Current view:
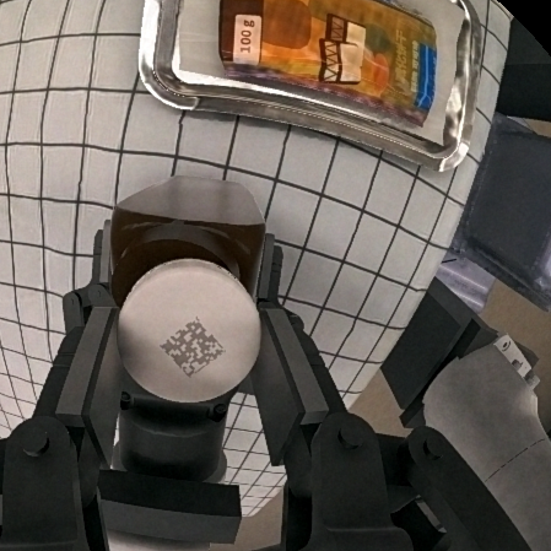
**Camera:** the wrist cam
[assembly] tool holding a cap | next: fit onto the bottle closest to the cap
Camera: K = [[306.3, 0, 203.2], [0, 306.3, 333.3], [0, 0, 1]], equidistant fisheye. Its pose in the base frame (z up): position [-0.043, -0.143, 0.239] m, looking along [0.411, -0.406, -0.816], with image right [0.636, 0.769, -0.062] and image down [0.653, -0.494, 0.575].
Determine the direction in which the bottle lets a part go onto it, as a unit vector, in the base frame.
[0.00, 0.00, -1.00]

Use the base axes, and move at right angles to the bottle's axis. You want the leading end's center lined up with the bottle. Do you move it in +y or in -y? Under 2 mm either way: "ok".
-y
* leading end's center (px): (188, 325)

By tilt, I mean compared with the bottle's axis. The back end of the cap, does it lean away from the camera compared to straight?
No

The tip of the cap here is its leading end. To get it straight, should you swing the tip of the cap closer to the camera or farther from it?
closer

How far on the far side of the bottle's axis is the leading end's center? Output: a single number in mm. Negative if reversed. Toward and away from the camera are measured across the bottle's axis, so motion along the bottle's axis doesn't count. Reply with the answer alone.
-1.5
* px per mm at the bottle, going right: 3.2

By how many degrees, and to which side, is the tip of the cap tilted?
4° to the left
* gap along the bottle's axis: 7.1 mm

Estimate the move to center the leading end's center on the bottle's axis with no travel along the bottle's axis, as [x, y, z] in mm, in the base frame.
[-3.7, -4.6, 0.0]

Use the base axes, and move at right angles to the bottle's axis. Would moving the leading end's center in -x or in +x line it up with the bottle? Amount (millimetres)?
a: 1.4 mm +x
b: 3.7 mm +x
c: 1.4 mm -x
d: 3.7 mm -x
d
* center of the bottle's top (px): (171, 312)
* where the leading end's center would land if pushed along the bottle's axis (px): (190, 312)
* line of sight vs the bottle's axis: 32 degrees
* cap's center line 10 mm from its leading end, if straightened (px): (184, 345)
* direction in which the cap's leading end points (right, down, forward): [-0.07, -0.35, 0.93]
